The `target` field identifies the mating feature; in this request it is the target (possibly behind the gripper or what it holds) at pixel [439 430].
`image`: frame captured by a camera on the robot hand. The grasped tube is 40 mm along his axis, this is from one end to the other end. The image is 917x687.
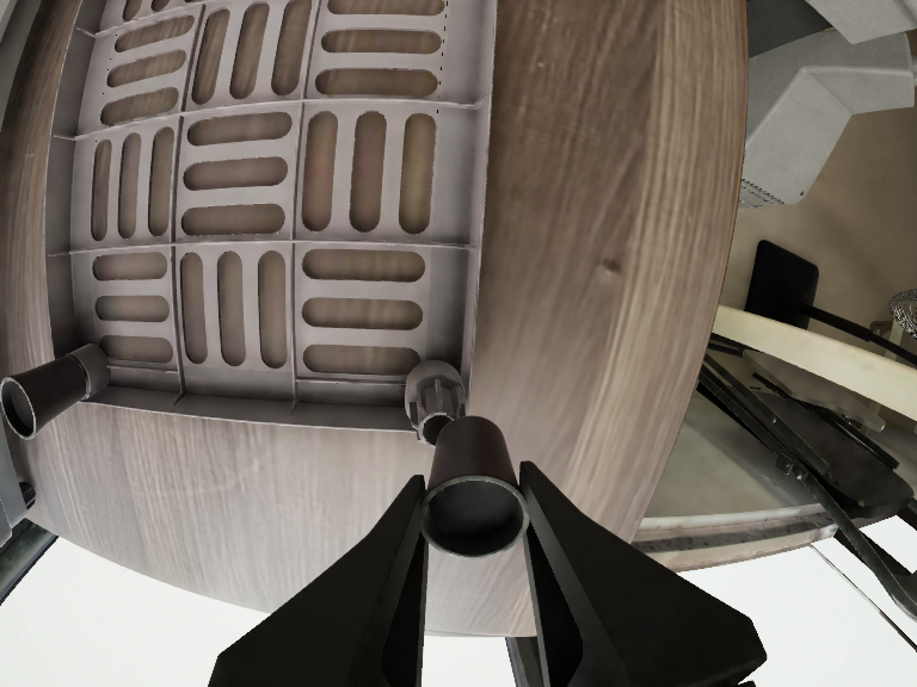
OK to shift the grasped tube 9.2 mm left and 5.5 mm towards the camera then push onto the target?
Not yet. Swing the grasped tube's back end 6° right, pivoting on its leading end. Then make that move, and slide it straight on.
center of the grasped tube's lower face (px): [470, 444]
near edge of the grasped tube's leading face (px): [464, 414]
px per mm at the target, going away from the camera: 2.7
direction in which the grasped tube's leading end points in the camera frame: [0.00, -0.26, 0.97]
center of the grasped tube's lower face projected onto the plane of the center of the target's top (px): [469, 439]
